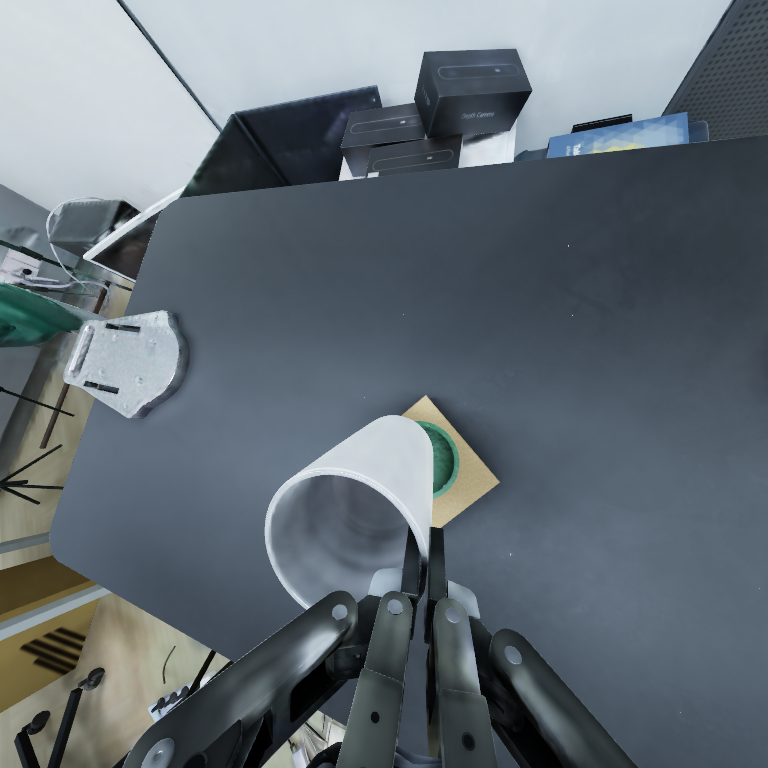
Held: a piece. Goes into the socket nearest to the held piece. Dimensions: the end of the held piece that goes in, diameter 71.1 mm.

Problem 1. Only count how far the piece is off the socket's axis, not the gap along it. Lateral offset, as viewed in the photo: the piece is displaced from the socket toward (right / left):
Left
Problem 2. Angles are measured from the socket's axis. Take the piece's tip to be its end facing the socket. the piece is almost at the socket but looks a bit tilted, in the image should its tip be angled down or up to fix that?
its tip should be angled down.
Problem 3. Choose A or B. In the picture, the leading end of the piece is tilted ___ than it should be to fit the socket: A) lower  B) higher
B
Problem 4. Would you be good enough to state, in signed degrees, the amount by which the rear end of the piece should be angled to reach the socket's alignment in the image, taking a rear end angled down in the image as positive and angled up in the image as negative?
-19°
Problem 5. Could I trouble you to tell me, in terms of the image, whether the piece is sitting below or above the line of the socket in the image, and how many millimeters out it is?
Above, 10.7 mm
